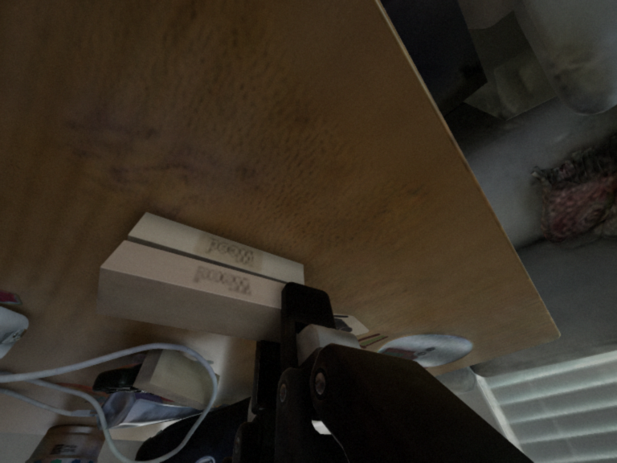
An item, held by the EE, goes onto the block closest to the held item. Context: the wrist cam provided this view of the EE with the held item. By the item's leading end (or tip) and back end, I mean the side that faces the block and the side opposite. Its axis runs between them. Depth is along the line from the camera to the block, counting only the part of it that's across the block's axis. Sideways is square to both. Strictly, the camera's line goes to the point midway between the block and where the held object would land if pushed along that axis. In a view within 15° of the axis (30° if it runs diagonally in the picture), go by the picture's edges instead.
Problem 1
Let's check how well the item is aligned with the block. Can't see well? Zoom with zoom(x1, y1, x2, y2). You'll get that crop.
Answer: zoom(70, 60, 440, 430)
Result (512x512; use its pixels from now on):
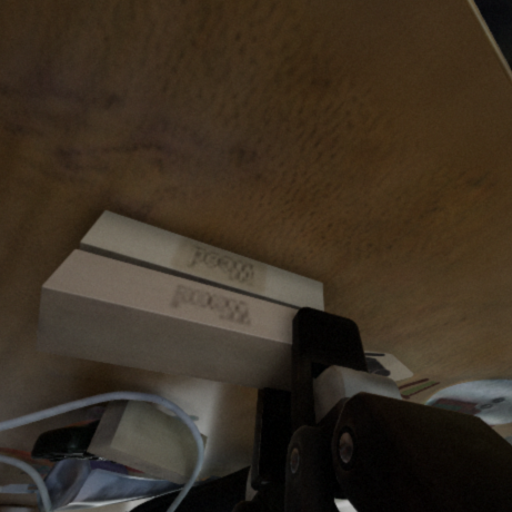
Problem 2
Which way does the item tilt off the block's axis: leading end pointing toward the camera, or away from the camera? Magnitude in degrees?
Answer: away, 8°
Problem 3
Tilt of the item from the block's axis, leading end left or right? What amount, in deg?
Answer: left, 1°
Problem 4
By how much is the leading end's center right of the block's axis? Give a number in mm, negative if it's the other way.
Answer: +0.4
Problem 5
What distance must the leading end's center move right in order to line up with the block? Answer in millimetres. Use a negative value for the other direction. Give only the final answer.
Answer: -0.4
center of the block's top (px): (207, 304)
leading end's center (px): (206, 313)
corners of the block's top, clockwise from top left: (77, 240), (326, 313), (295, 348), (72, 294)
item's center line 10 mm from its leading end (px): (199, 339)
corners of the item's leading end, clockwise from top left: (75, 247), (326, 317), (297, 358), (65, 309)
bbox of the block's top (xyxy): [72, 240, 326, 348]
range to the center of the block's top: 11.5 cm
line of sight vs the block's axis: 54°
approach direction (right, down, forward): [-0.05, -0.65, 0.75]
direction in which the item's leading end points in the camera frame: [-0.12, -0.56, 0.82]
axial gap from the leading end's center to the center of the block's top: 3.4 mm
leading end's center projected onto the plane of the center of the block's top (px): (208, 304)
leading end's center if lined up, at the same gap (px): (204, 313)
